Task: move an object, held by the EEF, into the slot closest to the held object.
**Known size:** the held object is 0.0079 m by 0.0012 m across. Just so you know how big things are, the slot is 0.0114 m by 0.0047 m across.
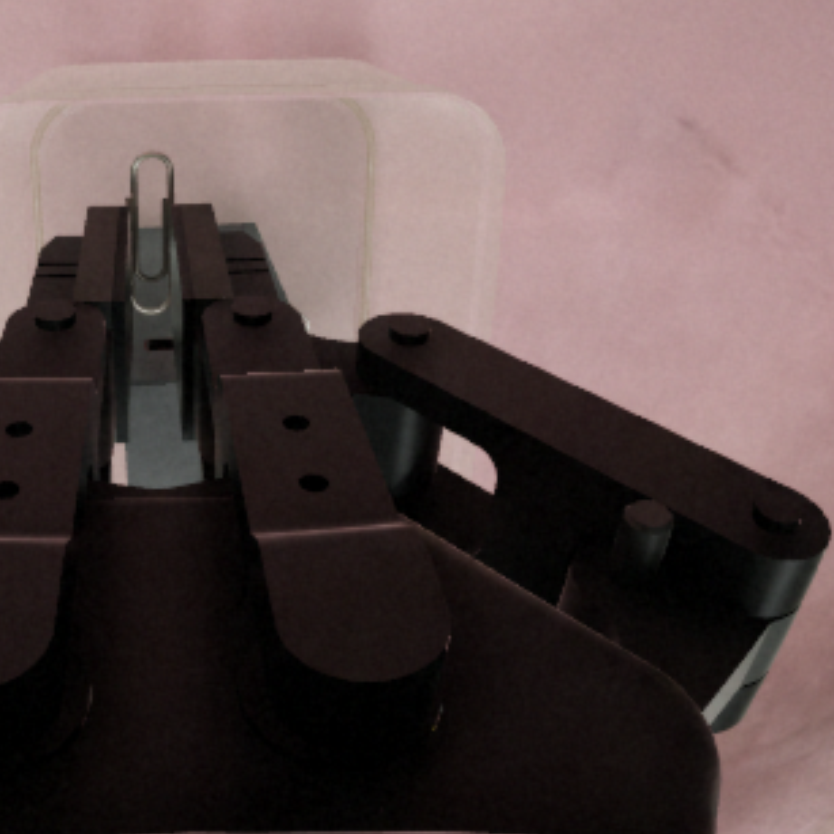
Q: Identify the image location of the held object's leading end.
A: [152, 314]

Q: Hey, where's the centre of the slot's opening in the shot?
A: [178, 343]

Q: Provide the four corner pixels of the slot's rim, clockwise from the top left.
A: [145, 339], [208, 336], [210, 347], [146, 350]

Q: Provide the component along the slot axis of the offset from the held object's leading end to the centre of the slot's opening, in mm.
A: 9 mm

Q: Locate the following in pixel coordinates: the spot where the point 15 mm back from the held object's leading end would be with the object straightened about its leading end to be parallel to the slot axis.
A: [149, 230]

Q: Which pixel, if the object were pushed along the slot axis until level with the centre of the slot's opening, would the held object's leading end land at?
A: [153, 362]

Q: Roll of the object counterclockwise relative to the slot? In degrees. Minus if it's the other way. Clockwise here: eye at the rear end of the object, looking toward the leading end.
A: +2.3

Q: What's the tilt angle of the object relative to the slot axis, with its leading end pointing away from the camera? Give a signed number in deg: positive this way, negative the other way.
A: +1.7

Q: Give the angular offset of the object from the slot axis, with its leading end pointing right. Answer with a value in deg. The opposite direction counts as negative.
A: -0.9

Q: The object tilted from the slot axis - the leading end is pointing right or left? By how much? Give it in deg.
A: Left, 0.9 degrees

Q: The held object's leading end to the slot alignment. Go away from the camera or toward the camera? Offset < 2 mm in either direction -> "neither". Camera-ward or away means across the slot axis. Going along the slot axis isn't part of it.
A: Away
